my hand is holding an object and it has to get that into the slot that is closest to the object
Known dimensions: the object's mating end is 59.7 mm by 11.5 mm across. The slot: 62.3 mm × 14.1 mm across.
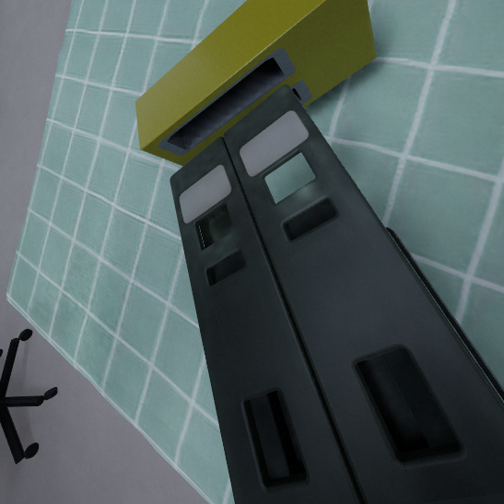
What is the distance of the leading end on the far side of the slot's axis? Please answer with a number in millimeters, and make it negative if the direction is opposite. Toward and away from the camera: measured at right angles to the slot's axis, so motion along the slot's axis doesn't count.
-7.4
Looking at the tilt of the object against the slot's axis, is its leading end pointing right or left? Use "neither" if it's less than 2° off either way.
neither
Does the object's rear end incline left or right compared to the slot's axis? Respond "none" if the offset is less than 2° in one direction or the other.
none
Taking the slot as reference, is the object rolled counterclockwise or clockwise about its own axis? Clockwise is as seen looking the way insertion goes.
counterclockwise
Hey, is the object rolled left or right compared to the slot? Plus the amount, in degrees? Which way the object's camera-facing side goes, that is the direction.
left, 2.7°
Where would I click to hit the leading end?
[229, 138]
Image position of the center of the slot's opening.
[224, 109]
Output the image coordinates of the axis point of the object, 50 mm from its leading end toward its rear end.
[282, 271]
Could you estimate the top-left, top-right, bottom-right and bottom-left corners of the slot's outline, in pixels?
[165, 140], [272, 55], [286, 76], [187, 150]
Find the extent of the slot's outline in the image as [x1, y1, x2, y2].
[165, 55, 286, 150]
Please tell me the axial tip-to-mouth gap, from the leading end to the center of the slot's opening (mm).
22.9 mm
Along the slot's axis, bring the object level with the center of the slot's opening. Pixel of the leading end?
[215, 99]
